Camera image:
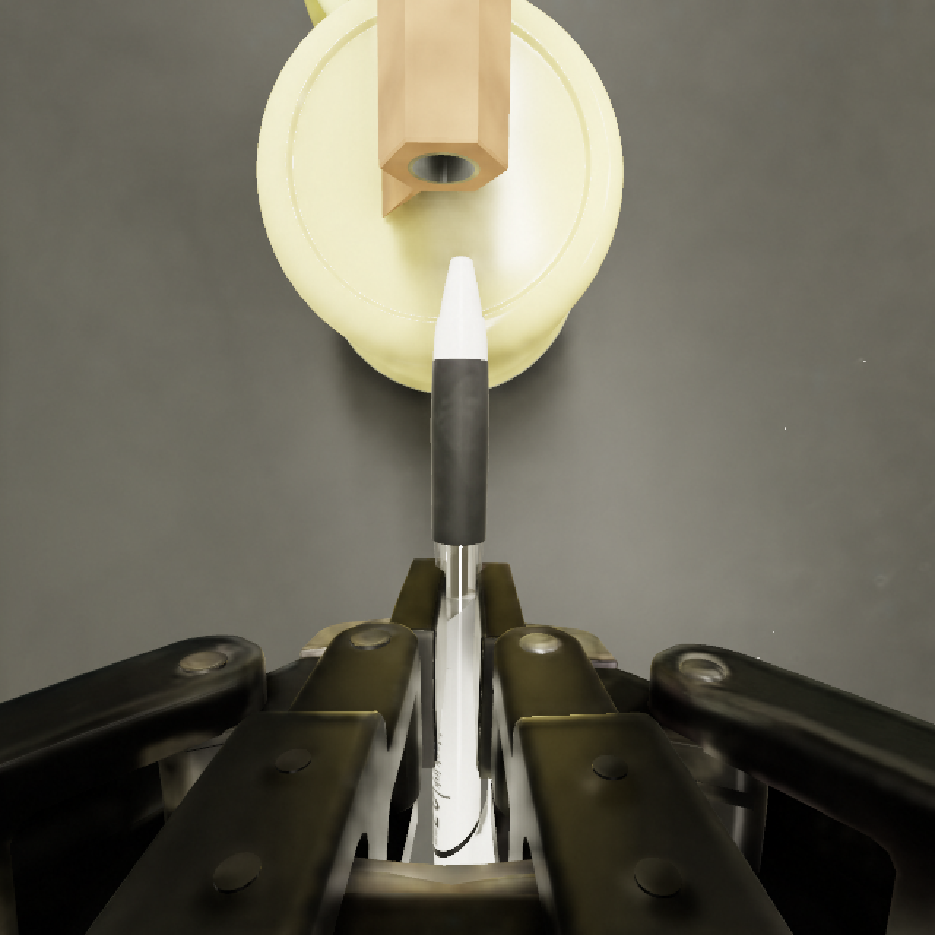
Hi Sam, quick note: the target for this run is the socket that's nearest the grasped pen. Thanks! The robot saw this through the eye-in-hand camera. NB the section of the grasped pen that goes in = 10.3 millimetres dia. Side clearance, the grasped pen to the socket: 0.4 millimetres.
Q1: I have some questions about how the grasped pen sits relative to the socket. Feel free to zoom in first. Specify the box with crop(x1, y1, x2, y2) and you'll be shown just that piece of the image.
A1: crop(160, 80, 600, 520)
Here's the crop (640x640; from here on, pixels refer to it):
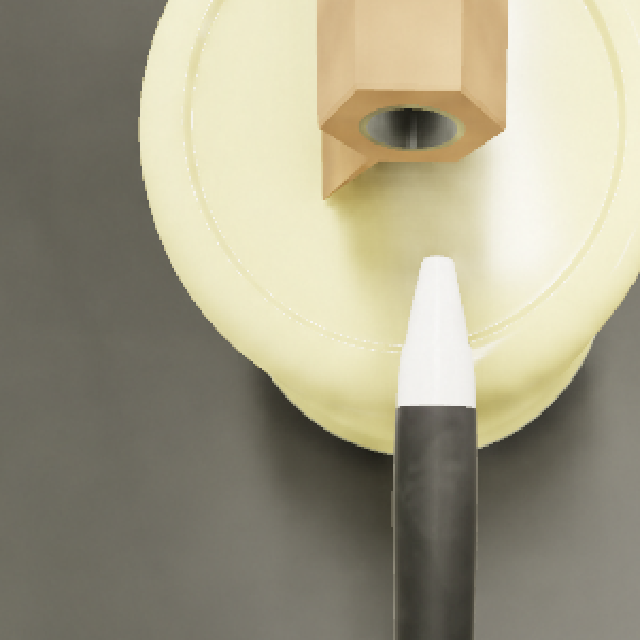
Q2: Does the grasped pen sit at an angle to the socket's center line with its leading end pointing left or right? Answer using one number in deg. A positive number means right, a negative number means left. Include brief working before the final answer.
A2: Leading end at x=437, y=260
30 mm back along its center line: x=435, y=496
If it were straight, that would be at x=436, y=496
The difference has a component of 0.2 px left
At about 7.58 px/mm, that's 0.2 / 7.58 = 0.0 mm
Its rear end leans asin(0.0 / 30) = 0° that way
Answer: 0
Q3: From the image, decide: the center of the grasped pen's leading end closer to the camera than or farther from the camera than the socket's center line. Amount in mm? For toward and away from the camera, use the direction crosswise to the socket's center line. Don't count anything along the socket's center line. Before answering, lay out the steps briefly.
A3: Leading end at x=437, y=260, socket at x=411, y=129
Gap along the axis ≈ 14.8 mm
Pushed straight in, it lands at x=438, y=138
Its miss has a component of 7.8 px farther from the camera
Scale that way ≈ 3.48 px/mm
Offset = 7.8 / 3.48 = 2.2 mm
Answer: Farther, 2.2 mm
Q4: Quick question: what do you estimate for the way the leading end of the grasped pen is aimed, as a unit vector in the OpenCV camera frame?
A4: [0.01, -0.99, -0.12]
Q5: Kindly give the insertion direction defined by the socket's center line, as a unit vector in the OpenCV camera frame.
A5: [0.01, -0.99, -0.11]
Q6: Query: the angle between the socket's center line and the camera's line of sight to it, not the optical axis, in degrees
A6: 67°
